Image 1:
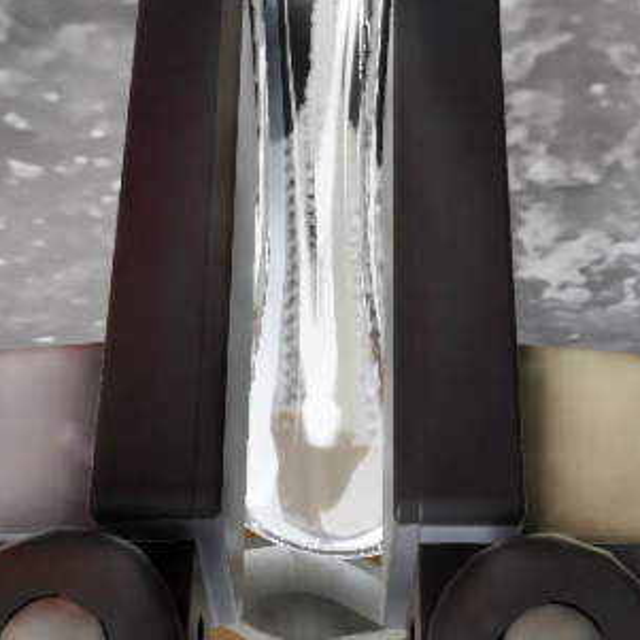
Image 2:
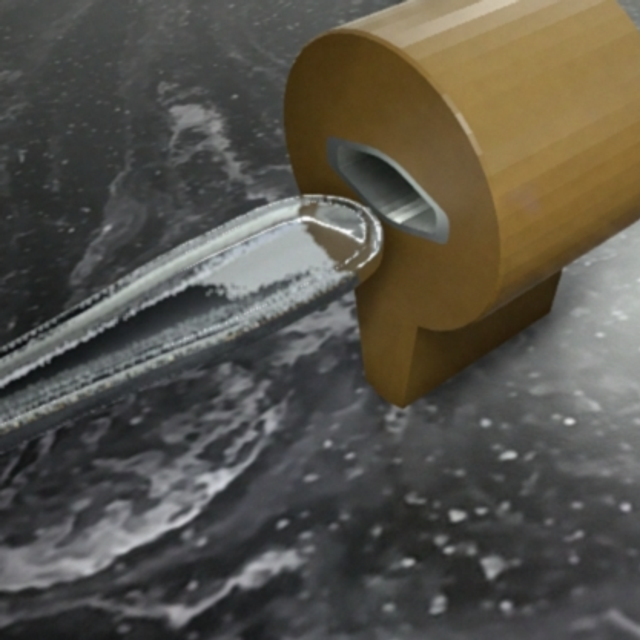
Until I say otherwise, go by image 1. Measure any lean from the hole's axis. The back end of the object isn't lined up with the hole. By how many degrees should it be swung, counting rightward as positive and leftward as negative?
-2°
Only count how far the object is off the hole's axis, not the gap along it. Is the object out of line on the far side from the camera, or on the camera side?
On the far side from the camera, 4.4 mm.
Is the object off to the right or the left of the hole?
It's off to the right.
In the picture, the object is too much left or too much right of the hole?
Too much right
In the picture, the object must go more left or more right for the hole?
More left
